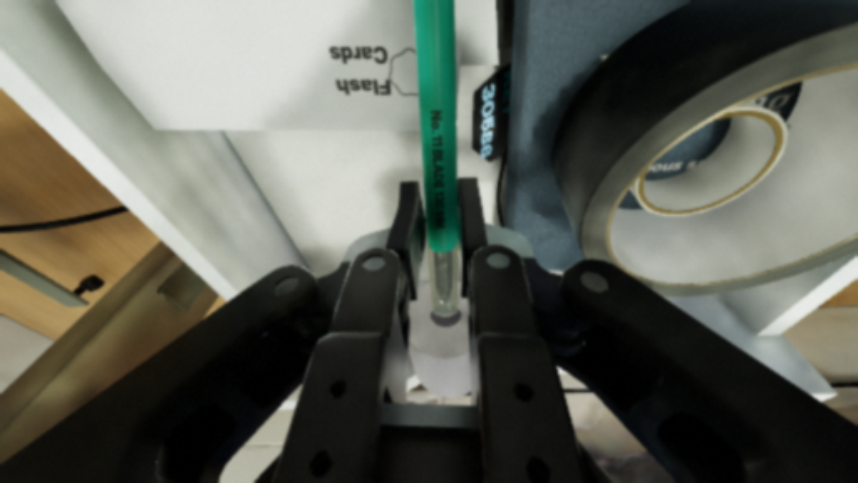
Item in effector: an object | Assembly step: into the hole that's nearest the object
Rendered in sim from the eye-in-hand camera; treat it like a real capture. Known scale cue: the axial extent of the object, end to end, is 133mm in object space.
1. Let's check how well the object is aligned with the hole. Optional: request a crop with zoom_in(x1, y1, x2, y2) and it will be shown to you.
zoom_in(380, 240, 550, 410)
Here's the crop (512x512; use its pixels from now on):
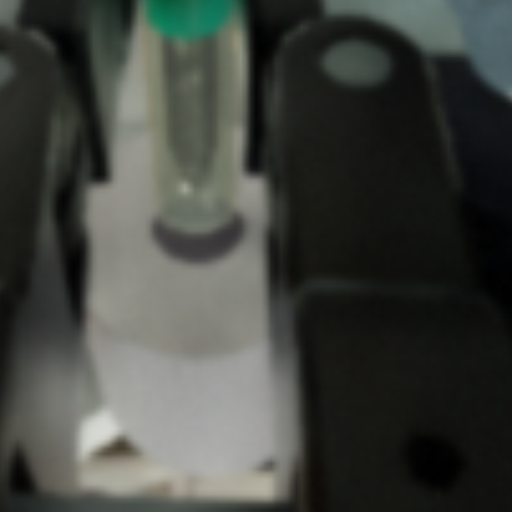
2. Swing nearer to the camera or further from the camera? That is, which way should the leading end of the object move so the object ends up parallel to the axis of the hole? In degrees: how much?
5 degrees further
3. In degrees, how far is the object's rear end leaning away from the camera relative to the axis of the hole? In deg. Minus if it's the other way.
5
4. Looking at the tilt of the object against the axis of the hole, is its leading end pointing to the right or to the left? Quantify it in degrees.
2 degrees left
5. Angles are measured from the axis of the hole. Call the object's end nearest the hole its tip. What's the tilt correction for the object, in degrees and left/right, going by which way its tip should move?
2° right
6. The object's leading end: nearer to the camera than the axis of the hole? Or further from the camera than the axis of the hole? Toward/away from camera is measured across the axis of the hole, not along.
Nearer
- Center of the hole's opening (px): [198, 227]
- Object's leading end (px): [196, 222]
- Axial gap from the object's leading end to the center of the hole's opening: 4.6 mm
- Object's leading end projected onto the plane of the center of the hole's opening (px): [197, 237]
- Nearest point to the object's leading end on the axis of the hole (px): [196, 212]
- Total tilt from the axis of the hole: 5 degrees
